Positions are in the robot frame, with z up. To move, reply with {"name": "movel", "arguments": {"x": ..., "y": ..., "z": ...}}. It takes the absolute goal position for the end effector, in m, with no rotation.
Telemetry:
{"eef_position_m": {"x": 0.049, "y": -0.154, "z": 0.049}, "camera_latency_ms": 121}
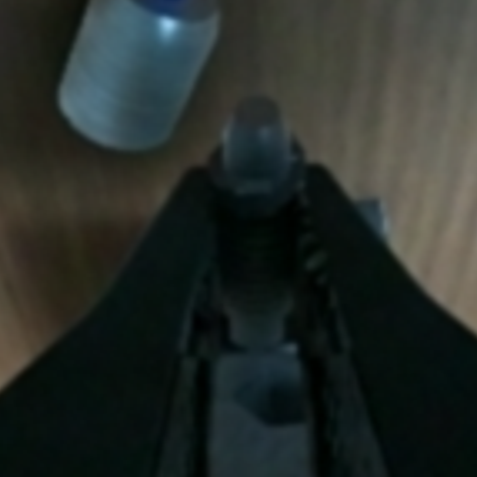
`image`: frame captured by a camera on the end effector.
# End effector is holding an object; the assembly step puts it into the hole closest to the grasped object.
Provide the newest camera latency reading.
121 ms

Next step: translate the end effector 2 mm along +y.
{"name": "movel", "arguments": {"x": 0.049, "y": -0.152, "z": 0.049}}
